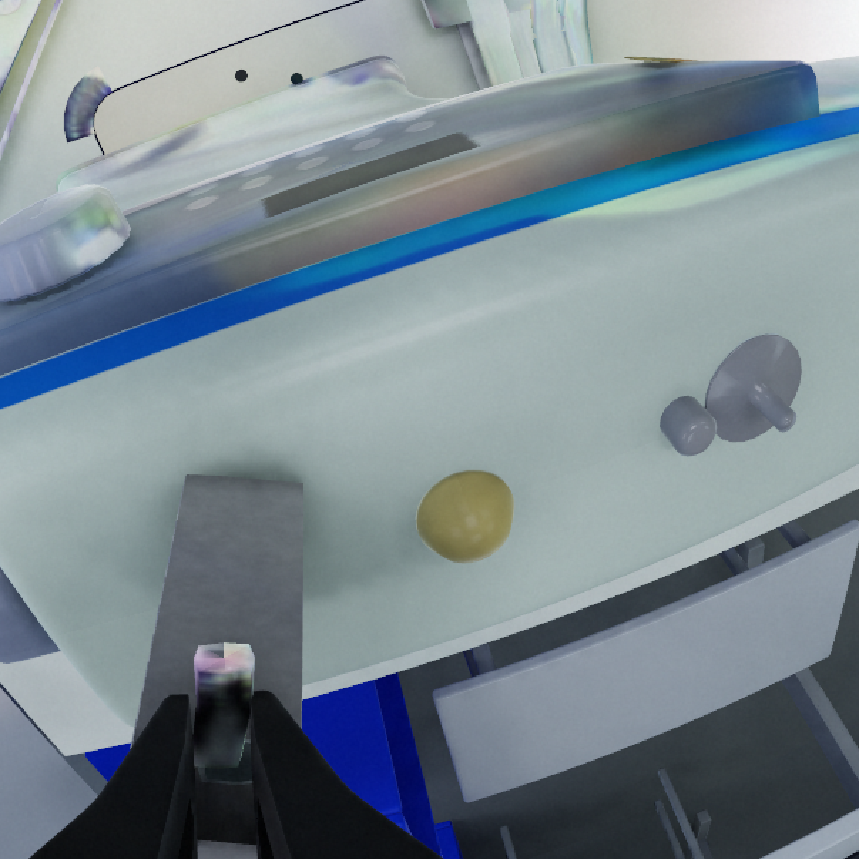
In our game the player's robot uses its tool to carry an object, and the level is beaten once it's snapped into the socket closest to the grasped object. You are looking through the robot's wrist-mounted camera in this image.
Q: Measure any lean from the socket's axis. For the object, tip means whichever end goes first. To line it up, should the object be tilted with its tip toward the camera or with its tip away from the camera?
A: Tilt it 6° with its tip toward the camera.

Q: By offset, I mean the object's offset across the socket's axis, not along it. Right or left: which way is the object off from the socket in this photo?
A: It's off to the left.

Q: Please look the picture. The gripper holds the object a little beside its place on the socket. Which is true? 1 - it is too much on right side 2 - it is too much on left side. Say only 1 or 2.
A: 2

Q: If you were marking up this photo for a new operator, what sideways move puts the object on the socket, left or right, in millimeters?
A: Right, 3.3 mm
